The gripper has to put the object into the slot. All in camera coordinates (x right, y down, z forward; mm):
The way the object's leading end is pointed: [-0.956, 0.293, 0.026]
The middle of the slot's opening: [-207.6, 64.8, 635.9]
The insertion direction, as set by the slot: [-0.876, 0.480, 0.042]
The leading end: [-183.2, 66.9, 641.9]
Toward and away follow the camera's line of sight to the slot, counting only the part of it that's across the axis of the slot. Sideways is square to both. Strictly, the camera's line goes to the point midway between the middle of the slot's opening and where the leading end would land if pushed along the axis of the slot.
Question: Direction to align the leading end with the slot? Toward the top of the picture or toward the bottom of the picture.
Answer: Up
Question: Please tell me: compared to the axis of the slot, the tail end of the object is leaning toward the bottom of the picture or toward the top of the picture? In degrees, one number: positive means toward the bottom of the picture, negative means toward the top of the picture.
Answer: 12
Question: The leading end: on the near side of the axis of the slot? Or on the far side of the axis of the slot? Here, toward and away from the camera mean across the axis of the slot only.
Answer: Far side
